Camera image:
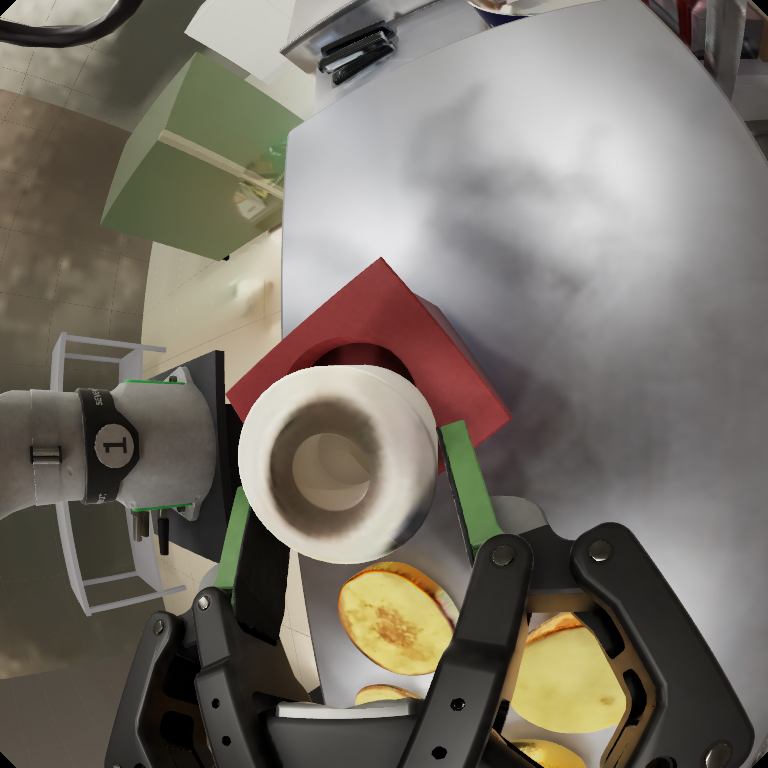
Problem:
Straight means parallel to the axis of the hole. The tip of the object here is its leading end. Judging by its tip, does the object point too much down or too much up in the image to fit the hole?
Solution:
up

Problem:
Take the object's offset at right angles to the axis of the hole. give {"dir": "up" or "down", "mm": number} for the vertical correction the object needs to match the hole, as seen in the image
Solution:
{"dir": "up", "mm": 12.7}

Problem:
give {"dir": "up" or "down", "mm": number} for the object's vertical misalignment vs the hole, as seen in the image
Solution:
{"dir": "down", "mm": 12.7}

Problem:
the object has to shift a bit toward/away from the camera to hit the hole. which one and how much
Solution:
away, 4.6 mm

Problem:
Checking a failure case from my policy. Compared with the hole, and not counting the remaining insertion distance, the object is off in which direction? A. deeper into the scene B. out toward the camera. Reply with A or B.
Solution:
B
